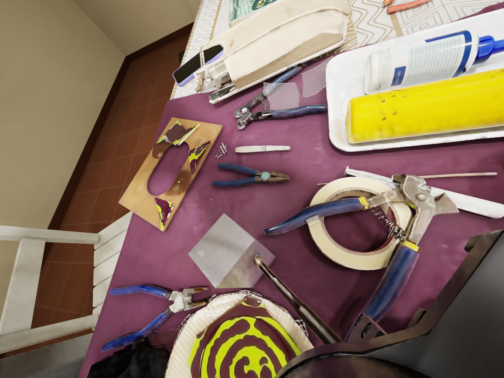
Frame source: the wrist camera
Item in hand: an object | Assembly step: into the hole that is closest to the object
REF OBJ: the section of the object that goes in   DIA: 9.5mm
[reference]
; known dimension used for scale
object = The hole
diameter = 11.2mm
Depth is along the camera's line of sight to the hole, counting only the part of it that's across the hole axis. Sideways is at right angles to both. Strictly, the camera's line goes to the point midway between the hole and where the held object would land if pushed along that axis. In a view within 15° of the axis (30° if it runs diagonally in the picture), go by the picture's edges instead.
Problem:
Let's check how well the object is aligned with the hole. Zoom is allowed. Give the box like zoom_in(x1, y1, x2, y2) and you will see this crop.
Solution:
zoom_in(210, 220, 310, 320)
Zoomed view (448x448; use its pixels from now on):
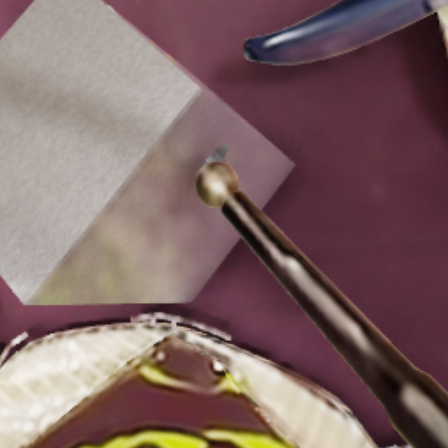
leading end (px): (203, 169)
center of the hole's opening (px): (212, 163)
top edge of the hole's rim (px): (227, 144)
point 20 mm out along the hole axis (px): (278, 225)
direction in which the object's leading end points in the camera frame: [-0.61, -0.41, 0.68]
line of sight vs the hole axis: 74 degrees
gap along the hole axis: 2.3 mm
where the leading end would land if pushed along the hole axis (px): (195, 162)
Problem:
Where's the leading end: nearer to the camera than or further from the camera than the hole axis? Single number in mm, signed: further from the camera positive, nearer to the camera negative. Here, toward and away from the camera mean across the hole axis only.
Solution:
-10.1
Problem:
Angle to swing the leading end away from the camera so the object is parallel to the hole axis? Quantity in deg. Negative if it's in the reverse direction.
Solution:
-12
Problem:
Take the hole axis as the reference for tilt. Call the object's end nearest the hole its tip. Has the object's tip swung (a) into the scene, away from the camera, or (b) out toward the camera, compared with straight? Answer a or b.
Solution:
a
